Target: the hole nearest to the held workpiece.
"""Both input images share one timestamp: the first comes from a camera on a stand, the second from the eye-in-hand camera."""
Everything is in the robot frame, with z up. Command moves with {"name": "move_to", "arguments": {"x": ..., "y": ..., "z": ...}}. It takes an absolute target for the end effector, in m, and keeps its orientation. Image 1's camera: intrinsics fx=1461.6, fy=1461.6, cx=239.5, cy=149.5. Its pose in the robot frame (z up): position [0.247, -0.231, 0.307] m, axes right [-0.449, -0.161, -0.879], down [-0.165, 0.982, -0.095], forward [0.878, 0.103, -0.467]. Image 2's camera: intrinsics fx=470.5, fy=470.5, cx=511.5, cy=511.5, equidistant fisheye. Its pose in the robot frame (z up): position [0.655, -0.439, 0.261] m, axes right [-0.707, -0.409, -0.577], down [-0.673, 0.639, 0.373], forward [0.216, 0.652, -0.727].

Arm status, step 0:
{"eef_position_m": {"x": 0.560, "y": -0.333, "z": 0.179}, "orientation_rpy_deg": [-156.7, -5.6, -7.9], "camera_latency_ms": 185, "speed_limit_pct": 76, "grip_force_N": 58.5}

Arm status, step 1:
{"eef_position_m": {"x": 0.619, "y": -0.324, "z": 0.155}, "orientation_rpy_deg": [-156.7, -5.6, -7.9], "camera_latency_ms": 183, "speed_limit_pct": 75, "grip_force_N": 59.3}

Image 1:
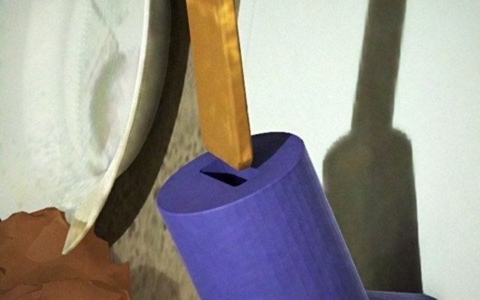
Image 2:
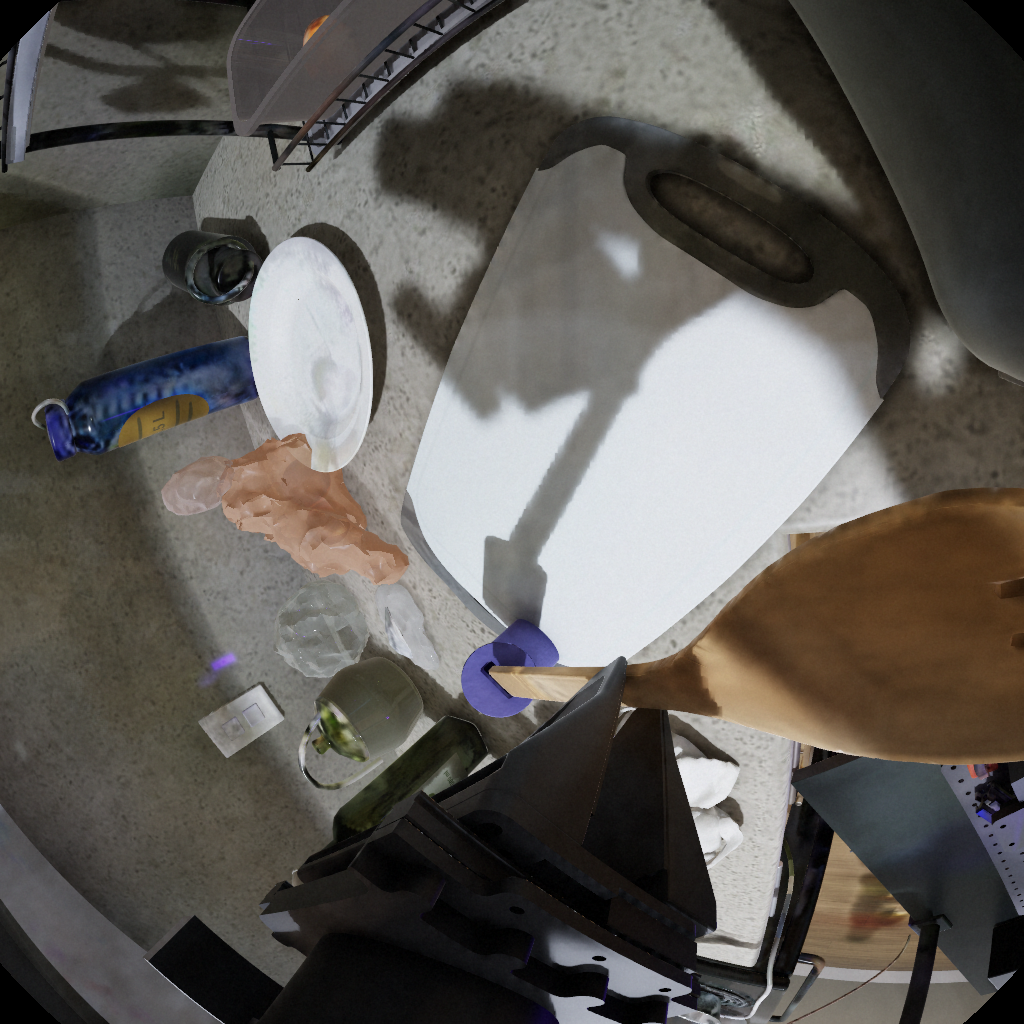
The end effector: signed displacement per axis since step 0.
{"x": 0.059, "y": 0.009, "z": -0.024}
